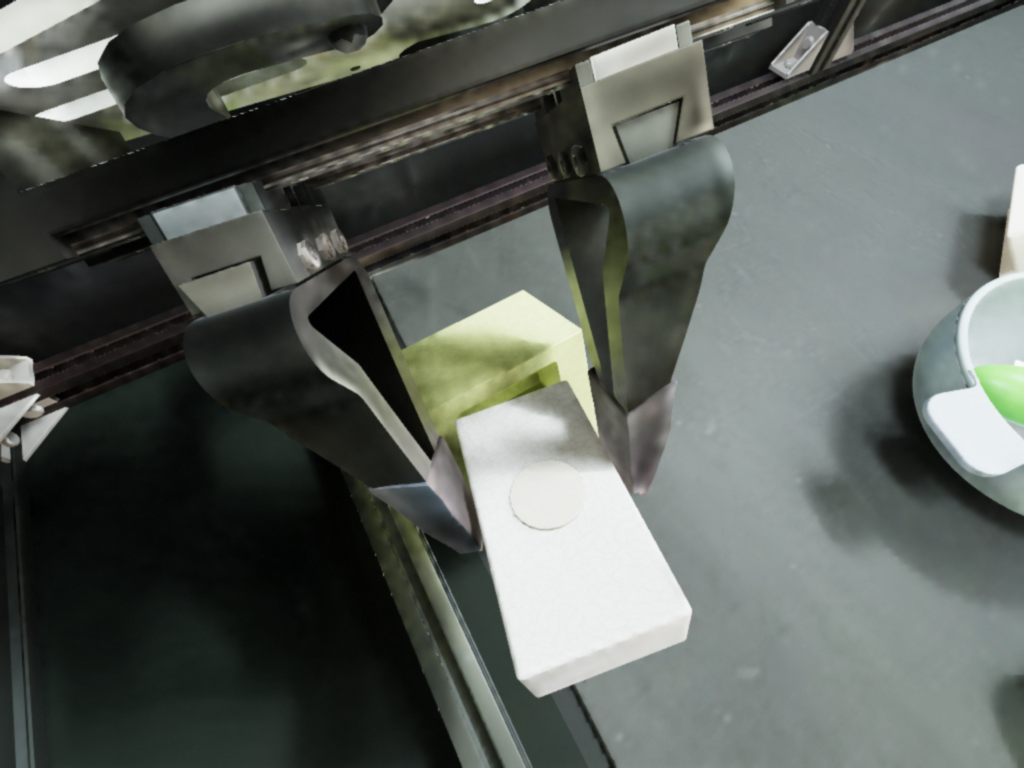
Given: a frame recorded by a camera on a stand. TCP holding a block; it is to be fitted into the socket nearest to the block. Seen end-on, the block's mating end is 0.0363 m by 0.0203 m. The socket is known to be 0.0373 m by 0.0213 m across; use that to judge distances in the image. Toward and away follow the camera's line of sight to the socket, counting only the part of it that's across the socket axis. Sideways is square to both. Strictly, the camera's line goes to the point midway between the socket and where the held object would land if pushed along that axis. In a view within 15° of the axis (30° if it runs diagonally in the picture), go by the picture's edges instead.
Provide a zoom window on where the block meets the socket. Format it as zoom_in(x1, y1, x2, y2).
zoom_in(360, 230, 830, 700)
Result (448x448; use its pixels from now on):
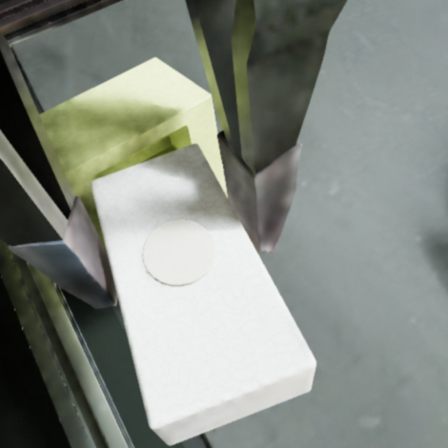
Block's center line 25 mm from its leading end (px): (173, 241)
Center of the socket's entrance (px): (147, 172)

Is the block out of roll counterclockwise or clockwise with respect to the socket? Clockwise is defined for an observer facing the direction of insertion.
Counterclockwise
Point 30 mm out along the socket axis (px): (196, 226)

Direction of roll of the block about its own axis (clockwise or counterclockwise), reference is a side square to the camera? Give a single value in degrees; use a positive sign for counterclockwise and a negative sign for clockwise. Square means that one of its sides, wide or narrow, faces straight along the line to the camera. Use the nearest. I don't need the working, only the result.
-1.6
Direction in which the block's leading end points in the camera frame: [-0.26, -0.65, 0.71]
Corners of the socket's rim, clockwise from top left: (90, 177), (187, 124), (196, 168), (109, 219)

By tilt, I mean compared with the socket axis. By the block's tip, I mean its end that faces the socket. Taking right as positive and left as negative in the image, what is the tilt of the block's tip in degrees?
15.3°

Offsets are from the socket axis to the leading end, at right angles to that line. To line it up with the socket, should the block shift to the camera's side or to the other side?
the other side
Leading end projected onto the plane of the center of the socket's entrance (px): (141, 170)
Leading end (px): (150, 180)

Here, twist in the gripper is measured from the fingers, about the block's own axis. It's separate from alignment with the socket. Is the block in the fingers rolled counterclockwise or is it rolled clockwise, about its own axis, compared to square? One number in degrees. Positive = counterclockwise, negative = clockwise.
-1.5
